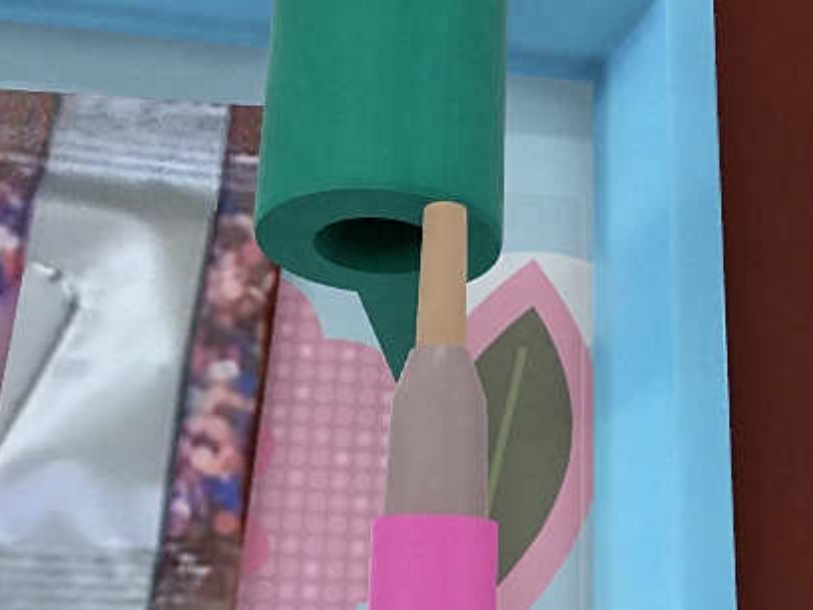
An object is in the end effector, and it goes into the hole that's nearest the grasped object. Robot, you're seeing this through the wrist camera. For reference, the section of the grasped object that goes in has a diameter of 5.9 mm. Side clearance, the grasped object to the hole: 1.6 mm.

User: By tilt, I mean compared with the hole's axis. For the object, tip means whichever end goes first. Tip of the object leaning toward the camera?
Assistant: Yes
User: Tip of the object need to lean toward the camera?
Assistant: No
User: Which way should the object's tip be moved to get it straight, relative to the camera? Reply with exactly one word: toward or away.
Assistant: away
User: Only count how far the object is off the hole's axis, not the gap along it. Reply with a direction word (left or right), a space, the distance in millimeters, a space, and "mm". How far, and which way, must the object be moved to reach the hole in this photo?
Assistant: left 4.2 mm
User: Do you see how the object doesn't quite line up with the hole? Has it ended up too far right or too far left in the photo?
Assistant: It's ended up too far right.
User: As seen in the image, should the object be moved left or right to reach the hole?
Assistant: Left
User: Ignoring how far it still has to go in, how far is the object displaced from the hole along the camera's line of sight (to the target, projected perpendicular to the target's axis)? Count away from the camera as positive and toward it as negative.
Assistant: -10.1 mm
